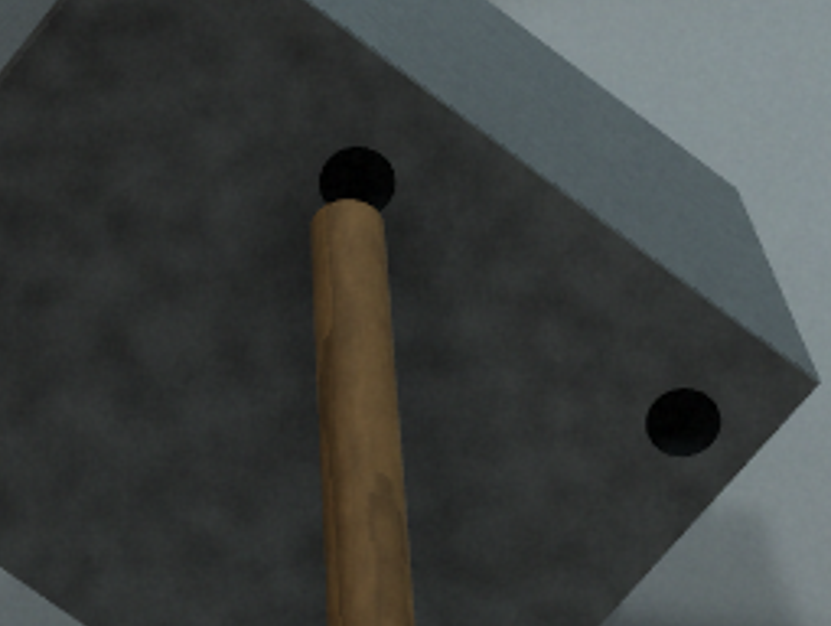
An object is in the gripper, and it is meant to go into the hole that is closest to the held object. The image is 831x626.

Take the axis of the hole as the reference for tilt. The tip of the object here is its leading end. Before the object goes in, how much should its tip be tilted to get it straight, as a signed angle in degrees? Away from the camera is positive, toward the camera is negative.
+17.2°

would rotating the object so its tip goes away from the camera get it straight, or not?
yes

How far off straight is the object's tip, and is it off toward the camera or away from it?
17.2°, toward the camera

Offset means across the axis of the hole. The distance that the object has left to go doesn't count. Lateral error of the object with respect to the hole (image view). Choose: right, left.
Left

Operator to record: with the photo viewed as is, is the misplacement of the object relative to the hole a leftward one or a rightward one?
Leftward

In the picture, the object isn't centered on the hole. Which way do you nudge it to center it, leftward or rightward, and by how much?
Rightward, 1 mm

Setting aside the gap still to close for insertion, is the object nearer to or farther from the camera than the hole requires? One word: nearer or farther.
nearer

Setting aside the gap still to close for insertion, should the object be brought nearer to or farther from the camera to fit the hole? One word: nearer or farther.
farther
